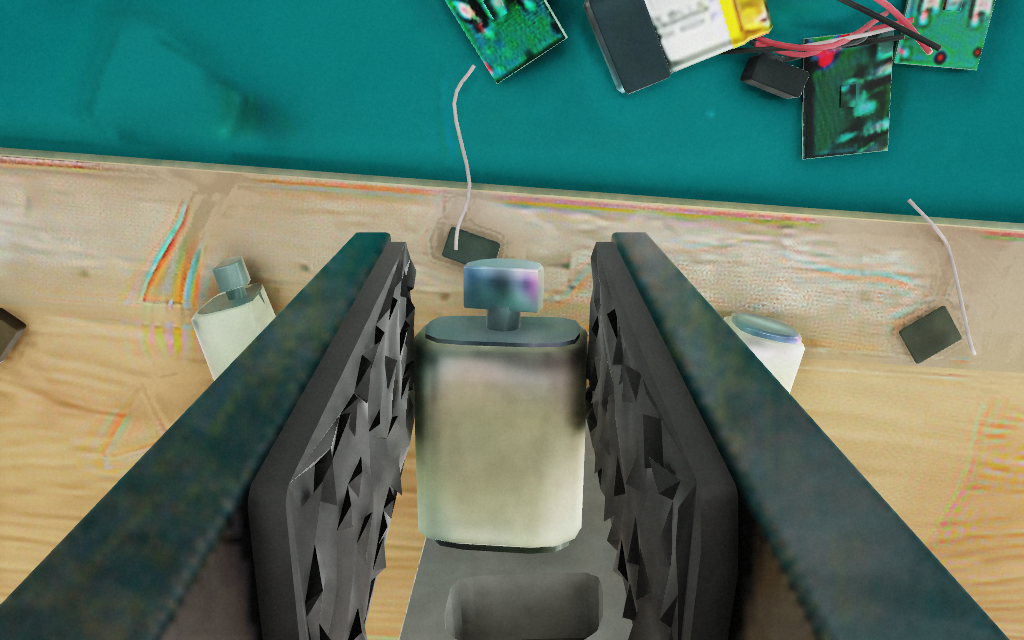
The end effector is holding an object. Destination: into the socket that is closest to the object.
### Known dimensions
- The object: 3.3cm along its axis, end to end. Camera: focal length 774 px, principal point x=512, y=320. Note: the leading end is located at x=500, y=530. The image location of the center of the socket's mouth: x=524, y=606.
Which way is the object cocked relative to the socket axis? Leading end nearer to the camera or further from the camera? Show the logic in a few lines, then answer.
Leading end at x=500, y=530
30 mm back along its center line: x=502, y=295
If it were straight, that would be at x=486, y=301
The difference has a component of 6.3 px further from the camera
At about 2.71 px/mm, that's 6.3 / 2.71 = 2.3 mm
Its back end leans asin(2.3 / 30) = 4° that way, so its leading end points nearer to the camera
So: nearer

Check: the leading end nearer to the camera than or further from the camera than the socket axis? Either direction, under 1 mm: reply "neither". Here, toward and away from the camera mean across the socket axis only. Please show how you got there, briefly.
Leading end at x=500, y=530, socket at x=524, y=606
Gap along the axis ≈ 15.0 mm
Pushed straight in, it lands at x=506, y=628
Its miss has a component of 20.4 px nearer to the camera
Scale that way ≈ 5.21 px/mm
Offset = 20.4 / 5.21 = 3.9 mm
So: nearer

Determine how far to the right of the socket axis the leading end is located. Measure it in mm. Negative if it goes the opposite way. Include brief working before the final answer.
Leading end at x=500, y=530, socket at x=524, y=606
Gap along the axis ≈ 15.0 mm
Pushed straight in, it lands at x=506, y=628
Its miss has a component of 19.0 px to the left
Scale that way ≈ 7.5 px/mm
Offset = 19.0 / 7.5 = 2.5 mm
So: -2.5

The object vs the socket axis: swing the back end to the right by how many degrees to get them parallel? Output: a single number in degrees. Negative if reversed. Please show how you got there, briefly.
Leading end at x=500, y=530
30 mm back along its center line: x=502, y=295
If it were straight, that would be at x=486, y=301
The difference has a component of 16.1 px to the right
At about 8.85 px/mm, that's 16.1 / 8.85 = 1.8 mm
Its back end leans asin(1.8 / 30) = 3° that way, so its leading end points to the left
So: -3

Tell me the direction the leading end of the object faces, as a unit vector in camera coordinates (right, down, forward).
[-0.01, 0.97, 0.26]

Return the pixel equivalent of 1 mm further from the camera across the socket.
5.0
